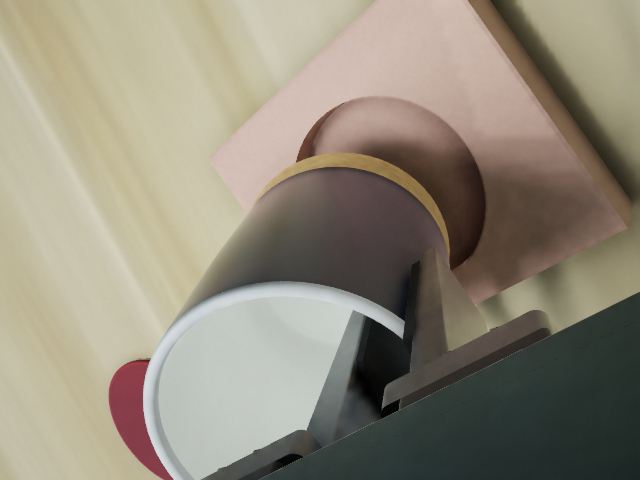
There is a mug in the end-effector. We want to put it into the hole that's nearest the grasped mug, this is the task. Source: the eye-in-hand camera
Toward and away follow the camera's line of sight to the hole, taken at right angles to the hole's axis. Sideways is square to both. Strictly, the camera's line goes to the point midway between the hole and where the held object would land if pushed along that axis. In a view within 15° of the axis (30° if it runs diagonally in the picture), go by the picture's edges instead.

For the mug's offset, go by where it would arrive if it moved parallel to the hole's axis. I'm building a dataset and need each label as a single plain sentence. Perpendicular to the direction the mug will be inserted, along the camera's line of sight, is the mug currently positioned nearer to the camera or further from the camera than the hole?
It is positioned further from the camera.
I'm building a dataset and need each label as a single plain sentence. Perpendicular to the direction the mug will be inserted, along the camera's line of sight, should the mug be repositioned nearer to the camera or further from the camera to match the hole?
It should be repositioned nearer to the camera.
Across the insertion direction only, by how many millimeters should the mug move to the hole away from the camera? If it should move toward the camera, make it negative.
-17 mm
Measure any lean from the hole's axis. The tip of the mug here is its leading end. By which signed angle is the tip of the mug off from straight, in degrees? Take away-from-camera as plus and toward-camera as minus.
+13°
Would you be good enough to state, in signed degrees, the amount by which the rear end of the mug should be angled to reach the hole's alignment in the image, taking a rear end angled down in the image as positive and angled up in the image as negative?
-14°
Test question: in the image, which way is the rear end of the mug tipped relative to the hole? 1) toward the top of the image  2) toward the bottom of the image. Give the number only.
2
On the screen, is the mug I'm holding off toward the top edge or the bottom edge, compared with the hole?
bottom
